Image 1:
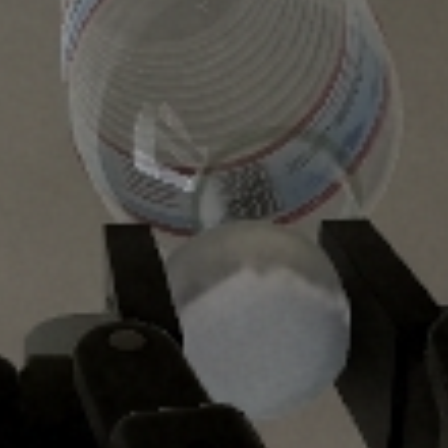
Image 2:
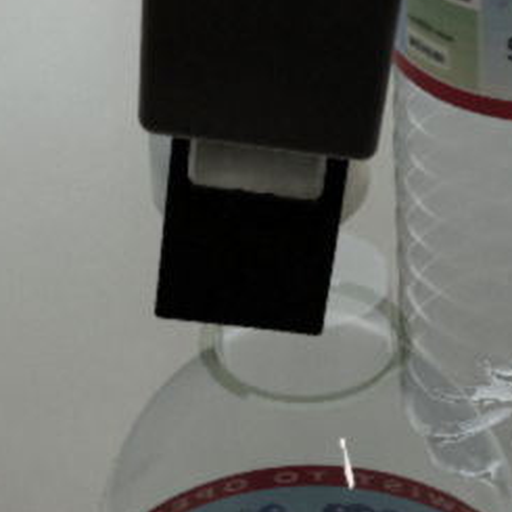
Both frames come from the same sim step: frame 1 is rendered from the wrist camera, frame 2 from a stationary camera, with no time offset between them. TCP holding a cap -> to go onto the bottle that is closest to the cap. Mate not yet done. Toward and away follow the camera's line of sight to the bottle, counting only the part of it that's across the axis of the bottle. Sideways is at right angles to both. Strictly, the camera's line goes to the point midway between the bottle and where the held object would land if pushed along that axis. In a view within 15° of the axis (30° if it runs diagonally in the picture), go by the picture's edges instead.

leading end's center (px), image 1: [241, 302]
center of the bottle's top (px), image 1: [289, 238]
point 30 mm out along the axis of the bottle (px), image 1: [340, 352]
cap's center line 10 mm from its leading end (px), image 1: [254, 341]
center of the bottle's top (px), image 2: [303, 277]
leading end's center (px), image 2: [260, 186]
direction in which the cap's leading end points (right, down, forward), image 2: [0.10, 0.80, 0.59]
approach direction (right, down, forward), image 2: [0.08, 0.81, 0.58]
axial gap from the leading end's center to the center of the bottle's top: 8 mm
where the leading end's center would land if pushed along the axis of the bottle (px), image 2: [262, 238]
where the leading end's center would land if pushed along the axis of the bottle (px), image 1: [231, 273]
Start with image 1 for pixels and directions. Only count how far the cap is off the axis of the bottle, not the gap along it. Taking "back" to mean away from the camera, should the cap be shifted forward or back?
forward
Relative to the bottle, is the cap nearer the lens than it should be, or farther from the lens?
Farther
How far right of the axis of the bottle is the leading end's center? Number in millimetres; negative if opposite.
-10
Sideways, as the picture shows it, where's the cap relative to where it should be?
Too far left
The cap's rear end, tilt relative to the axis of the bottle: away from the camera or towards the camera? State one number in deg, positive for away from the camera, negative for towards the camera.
1
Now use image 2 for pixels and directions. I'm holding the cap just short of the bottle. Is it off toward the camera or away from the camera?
It's off away from the camera.
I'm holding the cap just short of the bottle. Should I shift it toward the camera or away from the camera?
I should shift it toward the camera.
